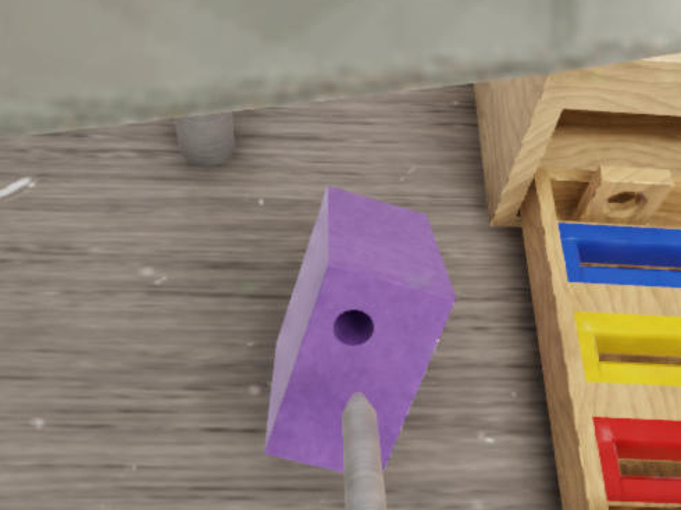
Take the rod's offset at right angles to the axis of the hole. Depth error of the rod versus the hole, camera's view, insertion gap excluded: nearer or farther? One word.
farther

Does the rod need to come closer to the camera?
Yes.

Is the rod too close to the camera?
No.
